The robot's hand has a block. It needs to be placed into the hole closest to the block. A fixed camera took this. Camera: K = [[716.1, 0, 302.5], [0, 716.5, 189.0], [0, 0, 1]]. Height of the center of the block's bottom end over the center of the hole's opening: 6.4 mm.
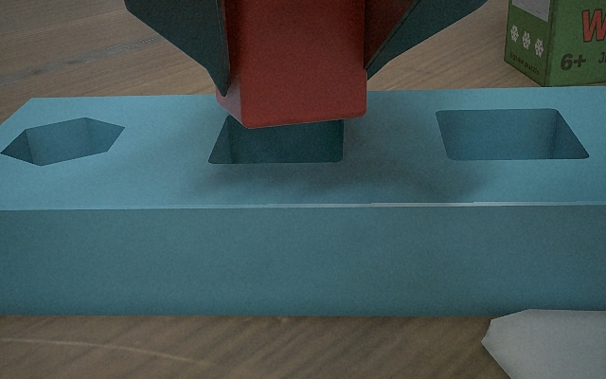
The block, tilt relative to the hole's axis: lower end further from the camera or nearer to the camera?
nearer
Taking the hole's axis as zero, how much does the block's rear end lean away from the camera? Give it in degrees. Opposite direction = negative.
8
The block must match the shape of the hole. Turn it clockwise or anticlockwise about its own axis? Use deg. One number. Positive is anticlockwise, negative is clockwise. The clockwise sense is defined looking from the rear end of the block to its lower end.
-23
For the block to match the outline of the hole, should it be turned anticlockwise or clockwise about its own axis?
clockwise
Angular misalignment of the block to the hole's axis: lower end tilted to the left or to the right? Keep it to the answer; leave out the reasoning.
left
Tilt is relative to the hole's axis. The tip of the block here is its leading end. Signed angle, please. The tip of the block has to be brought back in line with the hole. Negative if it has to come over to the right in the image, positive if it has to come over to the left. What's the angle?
-2°
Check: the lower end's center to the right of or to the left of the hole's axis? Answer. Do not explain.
right
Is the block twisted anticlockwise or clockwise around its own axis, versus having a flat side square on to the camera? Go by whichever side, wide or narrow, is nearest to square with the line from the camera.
anticlockwise
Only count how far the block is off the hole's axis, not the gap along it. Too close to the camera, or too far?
Too far.
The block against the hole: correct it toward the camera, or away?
toward the camera
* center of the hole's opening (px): (280, 136)
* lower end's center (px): (288, 111)
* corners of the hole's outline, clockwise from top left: (227, 114), (344, 112), (342, 162), (206, 164)
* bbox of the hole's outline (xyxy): [206, 112, 344, 164]
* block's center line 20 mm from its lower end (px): (286, 51)
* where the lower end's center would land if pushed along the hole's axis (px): (289, 128)
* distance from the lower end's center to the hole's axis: 6.9 mm
